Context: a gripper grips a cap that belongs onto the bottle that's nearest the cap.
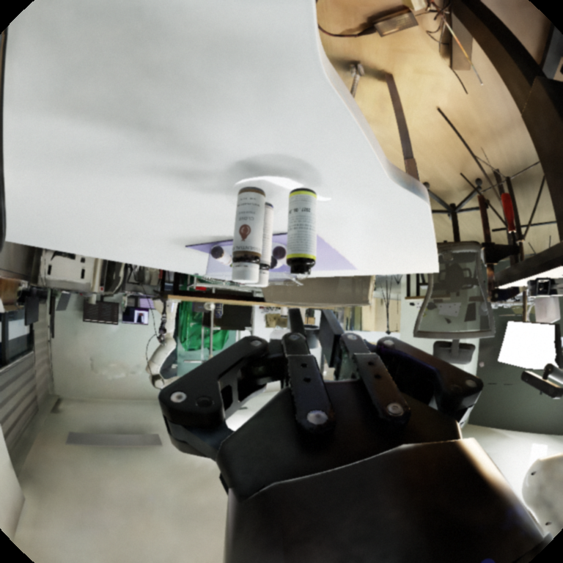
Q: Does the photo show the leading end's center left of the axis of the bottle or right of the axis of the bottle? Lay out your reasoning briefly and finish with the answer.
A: Leading end at (307, 326), bottle at (300, 274)
Gap along the axis ≈ 39.6 mm
Pushed straight on, it lands at (309, 270)
Its miss has a component of 8.6 px right
Scale that way ≈ 1.34 px/mm
Offset = 8.6 / 1.34 = 6.4 mm
Answer: Right
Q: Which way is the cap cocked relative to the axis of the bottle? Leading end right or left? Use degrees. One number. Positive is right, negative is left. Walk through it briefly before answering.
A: Leading end at (307, 326)
10 mm back along its center line: (306, 340)
If it were straight, that would be at (306, 340)
The difference has a component of 0.1 px left
At about 1.43 px/mm, that's 0.1 / 1.43 = 0.1 mm
Its tail end leans asin(0.1 / 10) = 1° that way, so its leading end points right
Answer: 1
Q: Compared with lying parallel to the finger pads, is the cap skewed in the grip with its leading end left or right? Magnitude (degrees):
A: Hard to tell from this view: probably between 18 degrees left and 11 degrees right. A closer look or another angle would help.
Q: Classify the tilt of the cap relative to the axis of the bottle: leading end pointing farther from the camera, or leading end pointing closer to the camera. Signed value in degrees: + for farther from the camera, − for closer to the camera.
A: -6
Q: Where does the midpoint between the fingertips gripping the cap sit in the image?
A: (308, 323)
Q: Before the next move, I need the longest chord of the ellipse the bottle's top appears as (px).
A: 20 px
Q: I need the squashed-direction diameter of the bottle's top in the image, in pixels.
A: 3 px
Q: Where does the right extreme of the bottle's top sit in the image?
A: (310, 274)
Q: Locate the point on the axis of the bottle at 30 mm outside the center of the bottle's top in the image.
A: (298, 312)
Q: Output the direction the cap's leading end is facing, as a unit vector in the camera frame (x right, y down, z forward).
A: [0.05, -1.00, 0.00]
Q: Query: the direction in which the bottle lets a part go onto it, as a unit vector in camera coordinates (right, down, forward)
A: [0.05, -0.99, 0.11]
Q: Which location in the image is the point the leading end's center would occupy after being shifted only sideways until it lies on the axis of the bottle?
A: (298, 324)
